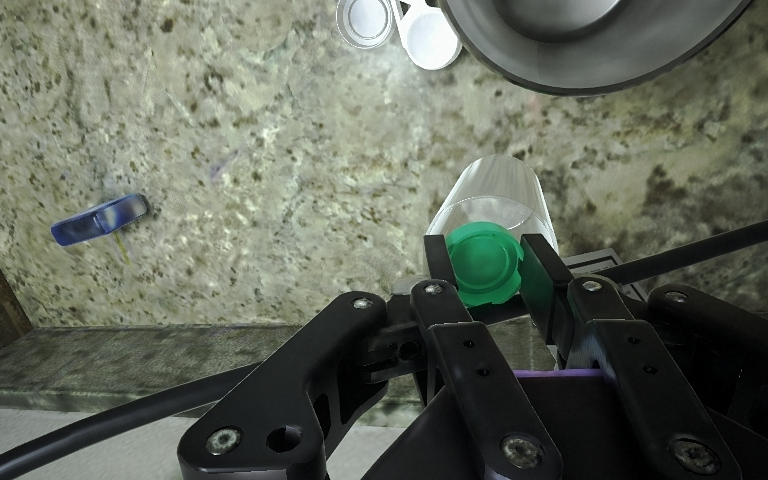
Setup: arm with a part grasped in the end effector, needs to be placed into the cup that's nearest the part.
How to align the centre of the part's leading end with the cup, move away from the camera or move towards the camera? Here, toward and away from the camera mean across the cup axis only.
away
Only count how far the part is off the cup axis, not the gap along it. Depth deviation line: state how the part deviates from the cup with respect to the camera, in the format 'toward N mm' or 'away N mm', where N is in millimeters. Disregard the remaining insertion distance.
toward 7.2 mm
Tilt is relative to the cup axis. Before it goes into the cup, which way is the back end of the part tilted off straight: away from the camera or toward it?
The back end is tilted 4° toward the camera.
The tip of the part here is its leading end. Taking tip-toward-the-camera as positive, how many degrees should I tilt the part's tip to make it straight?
4 degrees
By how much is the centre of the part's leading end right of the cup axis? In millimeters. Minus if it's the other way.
-3.4
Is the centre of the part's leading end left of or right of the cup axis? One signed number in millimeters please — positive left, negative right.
3.4
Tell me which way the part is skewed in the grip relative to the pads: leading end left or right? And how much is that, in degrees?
0°
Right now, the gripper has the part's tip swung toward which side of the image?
Left
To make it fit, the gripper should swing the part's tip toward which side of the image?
Right
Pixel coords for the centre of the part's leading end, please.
(478, 259)
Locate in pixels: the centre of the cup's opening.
(488, 258)
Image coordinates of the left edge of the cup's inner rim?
(425, 247)
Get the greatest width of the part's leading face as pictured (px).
85 px
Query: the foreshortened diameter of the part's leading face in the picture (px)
74 px
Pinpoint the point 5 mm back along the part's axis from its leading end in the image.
(480, 265)
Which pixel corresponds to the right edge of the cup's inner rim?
(553, 269)
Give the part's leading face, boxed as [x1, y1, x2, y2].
[437, 220, 520, 296]
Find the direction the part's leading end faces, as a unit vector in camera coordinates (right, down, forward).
[0.01, -0.38, 0.92]
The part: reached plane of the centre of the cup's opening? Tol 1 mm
no
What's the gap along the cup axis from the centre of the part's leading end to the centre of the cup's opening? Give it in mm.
16.3 mm
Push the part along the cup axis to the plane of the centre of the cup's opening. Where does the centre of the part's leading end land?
(482, 240)
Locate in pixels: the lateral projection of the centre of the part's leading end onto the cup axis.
(485, 278)
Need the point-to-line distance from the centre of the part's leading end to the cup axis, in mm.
7.9 mm
